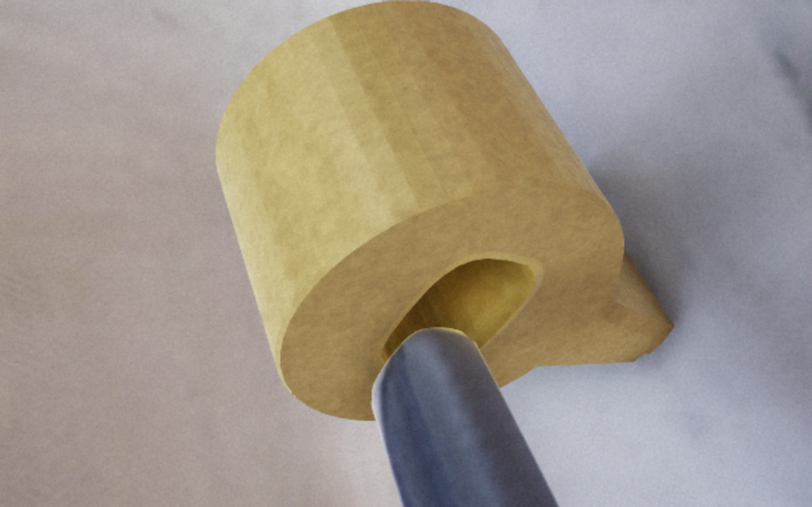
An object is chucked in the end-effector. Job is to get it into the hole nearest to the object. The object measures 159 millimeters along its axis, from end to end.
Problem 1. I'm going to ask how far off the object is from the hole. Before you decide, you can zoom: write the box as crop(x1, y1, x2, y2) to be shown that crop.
crop(230, 127, 610, 507)
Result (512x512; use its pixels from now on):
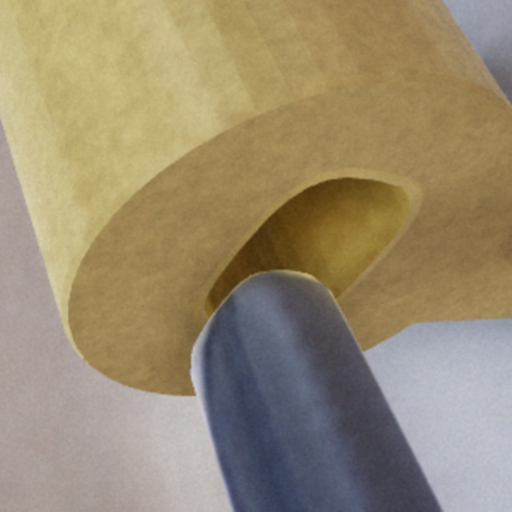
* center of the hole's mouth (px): [306, 258]
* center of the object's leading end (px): [246, 301]
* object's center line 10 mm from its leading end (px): [292, 414]
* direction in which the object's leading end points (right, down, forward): [-0.31, -0.71, 0.64]
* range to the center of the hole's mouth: 9.1 cm
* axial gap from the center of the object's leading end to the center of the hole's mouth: 1.5 mm
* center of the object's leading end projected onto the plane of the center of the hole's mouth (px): [240, 285]
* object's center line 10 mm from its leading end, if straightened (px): [295, 417]
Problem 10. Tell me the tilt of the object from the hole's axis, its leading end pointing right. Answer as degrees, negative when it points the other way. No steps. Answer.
0
